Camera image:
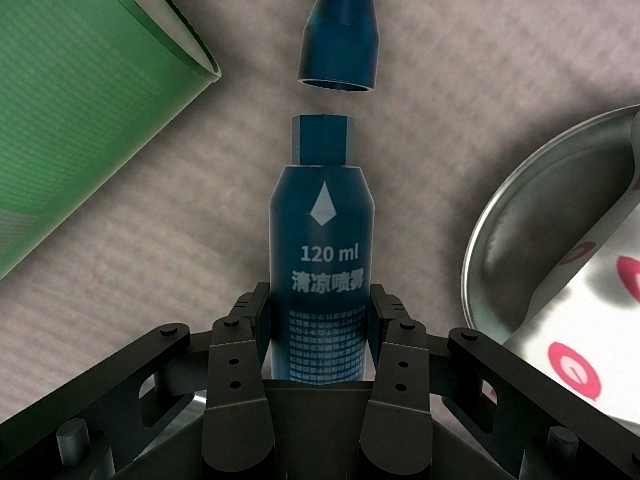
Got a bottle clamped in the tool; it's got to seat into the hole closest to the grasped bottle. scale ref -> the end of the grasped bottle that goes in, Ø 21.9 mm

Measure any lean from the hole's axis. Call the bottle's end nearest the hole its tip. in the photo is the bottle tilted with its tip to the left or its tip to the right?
left

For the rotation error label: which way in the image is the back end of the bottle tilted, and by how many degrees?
Right, 5.7°

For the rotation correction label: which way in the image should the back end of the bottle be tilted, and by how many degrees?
Left, 5.7°

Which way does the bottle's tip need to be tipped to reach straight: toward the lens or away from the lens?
Toward the lens, by 5.1°.

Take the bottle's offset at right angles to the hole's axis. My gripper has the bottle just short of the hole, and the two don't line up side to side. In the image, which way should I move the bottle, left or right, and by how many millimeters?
Right, 3 mm

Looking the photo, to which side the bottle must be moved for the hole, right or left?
Right
